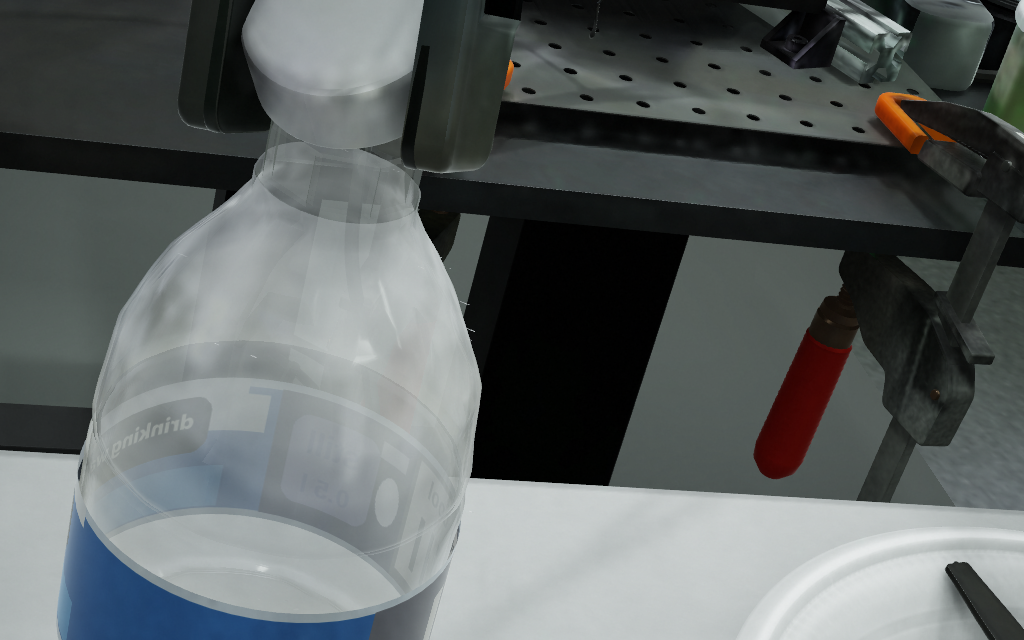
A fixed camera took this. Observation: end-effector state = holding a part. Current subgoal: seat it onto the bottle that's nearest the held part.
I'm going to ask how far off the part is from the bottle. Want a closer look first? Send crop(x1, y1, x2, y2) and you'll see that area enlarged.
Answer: crop(200, 0, 480, 280)
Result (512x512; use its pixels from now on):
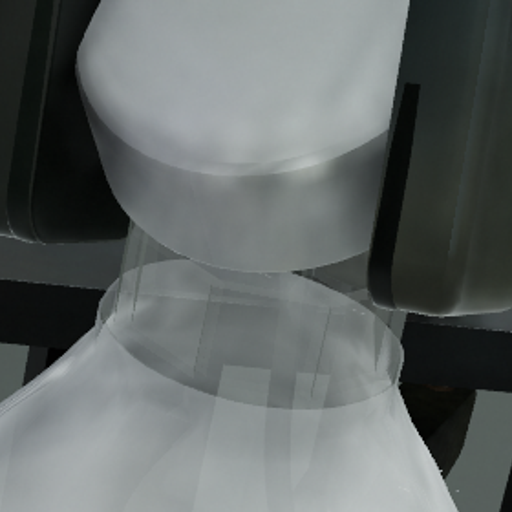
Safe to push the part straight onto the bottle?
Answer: Not yet. Tilt the part's rear end 17° to the right and 27° further from the camera, pivoting on its lower end. Then guide it straight on.
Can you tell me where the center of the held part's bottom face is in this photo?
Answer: (290, 132)
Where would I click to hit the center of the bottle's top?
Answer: (273, 234)
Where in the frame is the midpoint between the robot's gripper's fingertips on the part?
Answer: (244, 265)
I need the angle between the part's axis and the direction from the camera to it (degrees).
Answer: 43
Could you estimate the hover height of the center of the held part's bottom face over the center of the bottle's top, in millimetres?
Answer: 8.9
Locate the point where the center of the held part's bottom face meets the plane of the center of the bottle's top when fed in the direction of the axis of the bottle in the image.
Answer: (268, 233)
